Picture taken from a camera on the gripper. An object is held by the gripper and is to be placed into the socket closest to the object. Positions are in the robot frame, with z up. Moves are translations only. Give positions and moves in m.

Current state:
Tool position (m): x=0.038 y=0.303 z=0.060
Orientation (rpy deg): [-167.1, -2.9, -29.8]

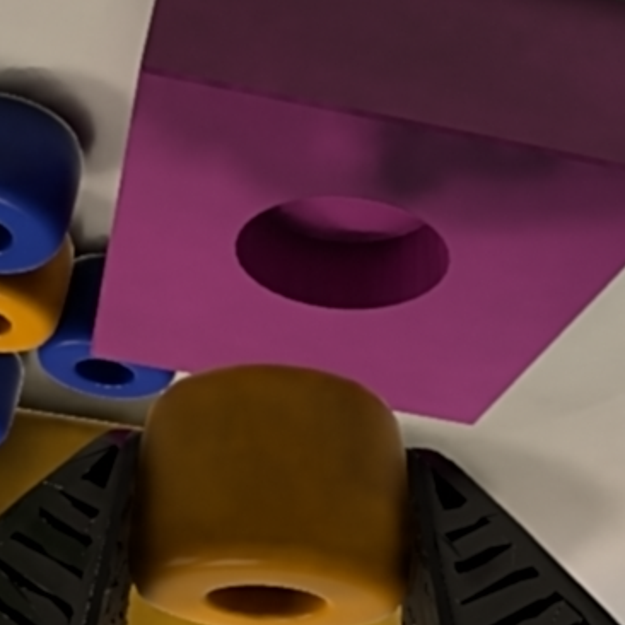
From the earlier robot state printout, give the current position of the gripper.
x=0.038 y=0.303 z=0.060
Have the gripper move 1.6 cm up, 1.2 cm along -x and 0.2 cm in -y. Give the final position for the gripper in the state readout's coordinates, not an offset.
x=0.026 y=0.301 z=0.076
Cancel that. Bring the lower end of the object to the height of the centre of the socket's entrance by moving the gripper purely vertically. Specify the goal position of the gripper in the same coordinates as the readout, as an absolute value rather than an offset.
x=0.038 y=0.303 z=0.032
